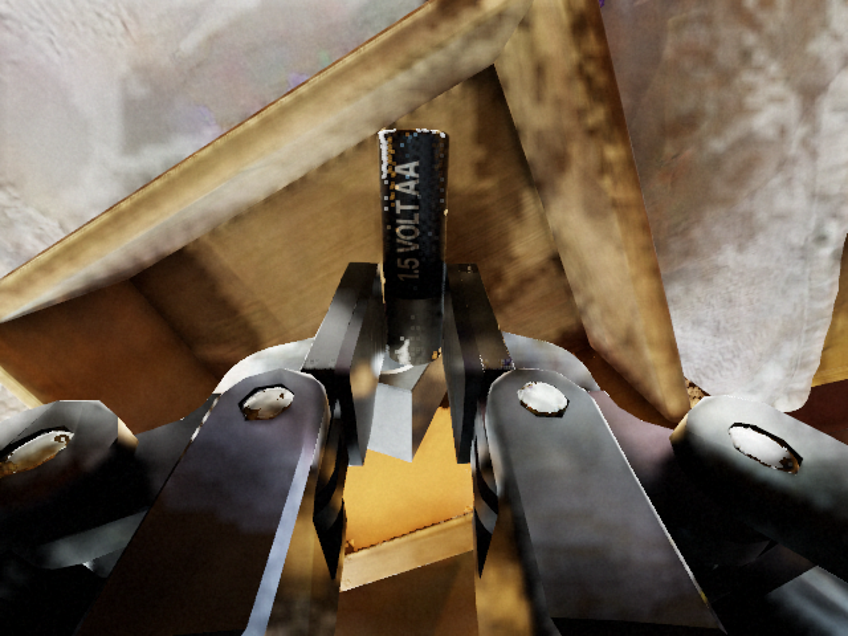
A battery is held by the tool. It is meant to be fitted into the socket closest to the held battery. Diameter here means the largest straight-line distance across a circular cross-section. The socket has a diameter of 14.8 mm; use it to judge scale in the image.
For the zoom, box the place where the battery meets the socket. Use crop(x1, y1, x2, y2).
crop(220, 130, 580, 490)
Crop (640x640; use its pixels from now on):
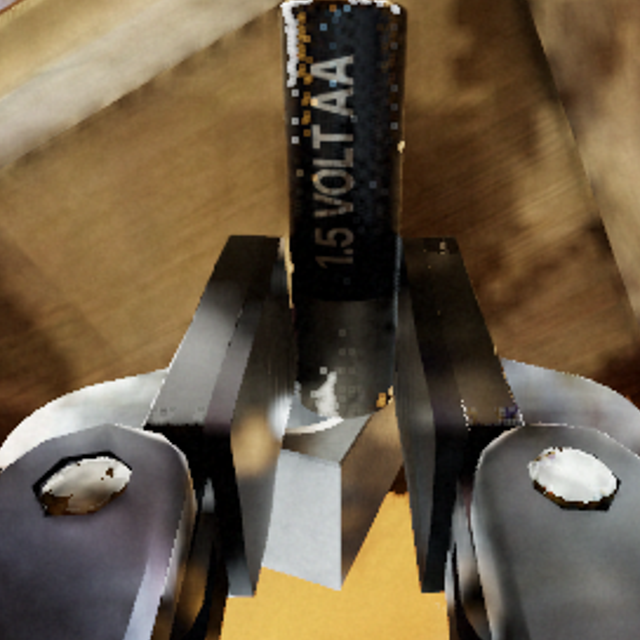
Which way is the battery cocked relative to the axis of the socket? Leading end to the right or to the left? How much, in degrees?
0°
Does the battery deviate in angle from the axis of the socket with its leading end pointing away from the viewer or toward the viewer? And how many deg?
1° toward
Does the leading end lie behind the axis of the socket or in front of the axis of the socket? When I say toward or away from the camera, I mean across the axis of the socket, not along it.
in front
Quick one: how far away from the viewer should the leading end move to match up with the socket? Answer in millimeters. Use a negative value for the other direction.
+5
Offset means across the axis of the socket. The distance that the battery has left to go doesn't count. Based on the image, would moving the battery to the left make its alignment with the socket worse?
No
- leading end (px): (345, 401)
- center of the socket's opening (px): (297, 399)
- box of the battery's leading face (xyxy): [298, 378, 391, 427]
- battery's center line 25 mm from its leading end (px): (344, 232)
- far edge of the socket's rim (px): (298, 375)
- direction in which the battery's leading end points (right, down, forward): [-0.01, 0.91, 0.42]
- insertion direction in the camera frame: [-0.02, 0.90, 0.44]
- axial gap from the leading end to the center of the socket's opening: 2 mm
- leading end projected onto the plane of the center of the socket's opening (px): (345, 415)
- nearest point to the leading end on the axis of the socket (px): (296, 386)
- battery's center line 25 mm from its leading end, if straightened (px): (346, 233)
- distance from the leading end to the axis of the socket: 9 mm
